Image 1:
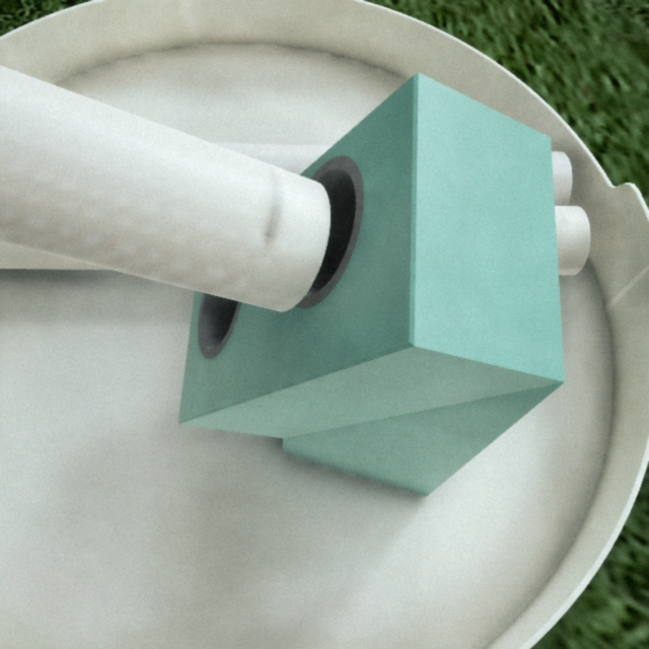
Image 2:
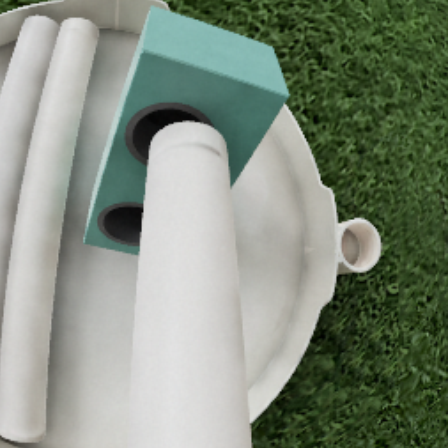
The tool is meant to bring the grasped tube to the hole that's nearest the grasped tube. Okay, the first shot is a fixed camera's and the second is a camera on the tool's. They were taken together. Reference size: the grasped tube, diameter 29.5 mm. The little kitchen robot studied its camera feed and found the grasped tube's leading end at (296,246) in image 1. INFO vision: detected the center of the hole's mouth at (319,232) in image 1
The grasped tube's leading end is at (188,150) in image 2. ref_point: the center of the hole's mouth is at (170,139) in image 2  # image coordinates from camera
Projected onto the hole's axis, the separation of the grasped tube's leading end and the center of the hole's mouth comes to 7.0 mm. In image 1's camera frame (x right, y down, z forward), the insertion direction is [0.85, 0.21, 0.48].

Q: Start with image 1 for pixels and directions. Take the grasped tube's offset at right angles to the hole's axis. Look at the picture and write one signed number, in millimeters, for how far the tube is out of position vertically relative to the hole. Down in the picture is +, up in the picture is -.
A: +4.7 mm
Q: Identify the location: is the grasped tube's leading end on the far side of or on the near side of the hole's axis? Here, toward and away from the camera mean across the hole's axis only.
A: near side
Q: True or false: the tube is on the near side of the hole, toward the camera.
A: True
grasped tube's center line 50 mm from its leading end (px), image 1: (59,174)
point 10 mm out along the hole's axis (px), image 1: (281,220)
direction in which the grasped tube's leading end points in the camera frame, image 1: [0.86, 0.21, 0.47]
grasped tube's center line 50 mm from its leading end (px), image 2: (188,263)
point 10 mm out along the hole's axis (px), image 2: (169,156)
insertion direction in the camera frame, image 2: [-0.04, -0.67, 0.74]
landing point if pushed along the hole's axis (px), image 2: (188,138)
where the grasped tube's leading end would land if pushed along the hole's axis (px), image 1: (323,255)
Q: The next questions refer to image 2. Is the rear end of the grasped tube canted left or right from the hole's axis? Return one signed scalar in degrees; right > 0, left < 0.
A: -1
